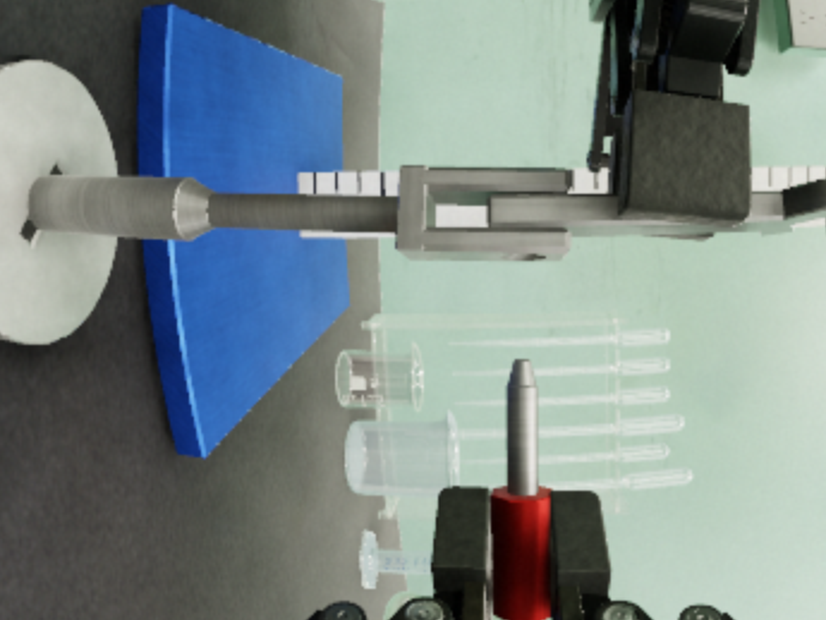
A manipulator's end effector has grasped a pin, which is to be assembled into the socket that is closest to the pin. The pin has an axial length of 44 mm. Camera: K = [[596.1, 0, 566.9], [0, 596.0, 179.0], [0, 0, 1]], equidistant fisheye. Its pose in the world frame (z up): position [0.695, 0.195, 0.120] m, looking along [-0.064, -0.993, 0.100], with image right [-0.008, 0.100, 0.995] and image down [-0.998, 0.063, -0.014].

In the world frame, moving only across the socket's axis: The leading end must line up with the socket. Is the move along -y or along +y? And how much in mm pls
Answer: Unclear from this view: somewhere between 1 mm +y and 13 mm +y. I'd look again from closer, or from another side.

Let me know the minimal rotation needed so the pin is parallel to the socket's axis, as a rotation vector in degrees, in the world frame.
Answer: [0, 0, -1]

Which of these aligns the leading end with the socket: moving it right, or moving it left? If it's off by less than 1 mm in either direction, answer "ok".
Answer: ok

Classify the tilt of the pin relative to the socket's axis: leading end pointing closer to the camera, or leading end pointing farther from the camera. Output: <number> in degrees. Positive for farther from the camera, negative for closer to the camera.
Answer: -1

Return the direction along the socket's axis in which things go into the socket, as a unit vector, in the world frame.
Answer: [0.94, -0.33, 0.03]

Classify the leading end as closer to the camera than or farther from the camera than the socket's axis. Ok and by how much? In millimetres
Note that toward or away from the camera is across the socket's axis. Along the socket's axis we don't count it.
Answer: Unclear from this view: somewhere between 3 mm closer and 8 mm farther. I'd look again from closer, or from another side.

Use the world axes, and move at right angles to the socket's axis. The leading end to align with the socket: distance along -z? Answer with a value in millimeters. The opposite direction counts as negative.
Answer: 0

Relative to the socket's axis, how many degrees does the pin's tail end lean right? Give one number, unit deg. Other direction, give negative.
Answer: 0
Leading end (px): (522, 359)
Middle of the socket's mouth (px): (523, 256)
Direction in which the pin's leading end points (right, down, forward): [0.00, -0.97, 0.25]
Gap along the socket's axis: 16 mm
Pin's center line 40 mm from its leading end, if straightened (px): (526, 594)
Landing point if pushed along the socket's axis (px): (522, 259)
